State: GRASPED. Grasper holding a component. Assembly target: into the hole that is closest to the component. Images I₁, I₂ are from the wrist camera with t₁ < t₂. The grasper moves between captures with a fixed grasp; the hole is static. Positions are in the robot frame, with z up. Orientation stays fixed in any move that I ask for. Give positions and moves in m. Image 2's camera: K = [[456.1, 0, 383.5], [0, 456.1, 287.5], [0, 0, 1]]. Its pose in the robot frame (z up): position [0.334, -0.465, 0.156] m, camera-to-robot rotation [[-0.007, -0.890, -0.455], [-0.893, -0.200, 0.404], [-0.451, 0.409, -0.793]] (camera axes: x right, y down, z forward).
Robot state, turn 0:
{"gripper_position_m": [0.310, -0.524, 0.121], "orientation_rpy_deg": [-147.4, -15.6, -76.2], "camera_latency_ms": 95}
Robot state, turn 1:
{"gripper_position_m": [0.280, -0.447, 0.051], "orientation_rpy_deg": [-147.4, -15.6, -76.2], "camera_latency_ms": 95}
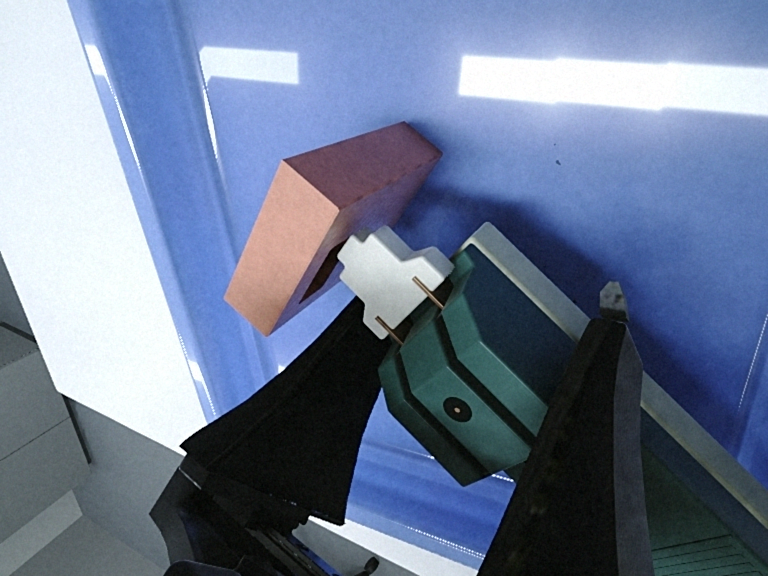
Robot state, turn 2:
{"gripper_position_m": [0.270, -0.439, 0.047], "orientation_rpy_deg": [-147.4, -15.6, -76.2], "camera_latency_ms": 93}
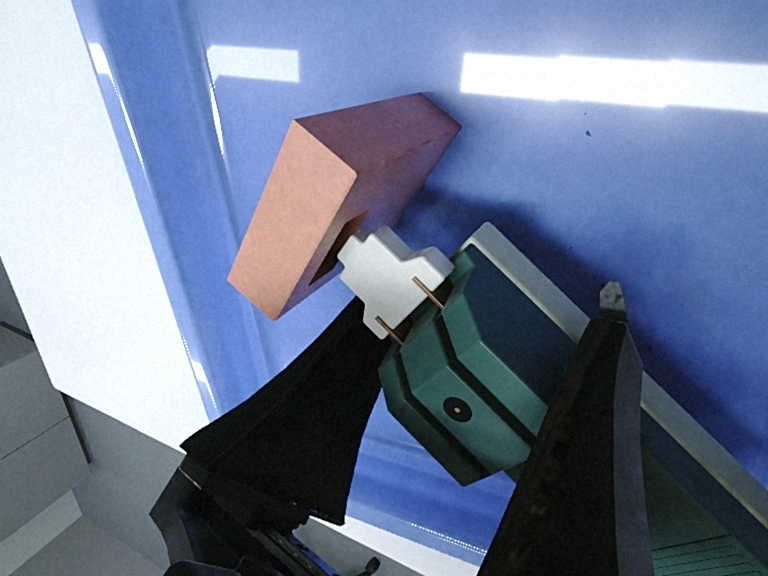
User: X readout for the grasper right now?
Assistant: 0.270 m

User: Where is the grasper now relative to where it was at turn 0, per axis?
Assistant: [-0.040, 0.085, -0.074]
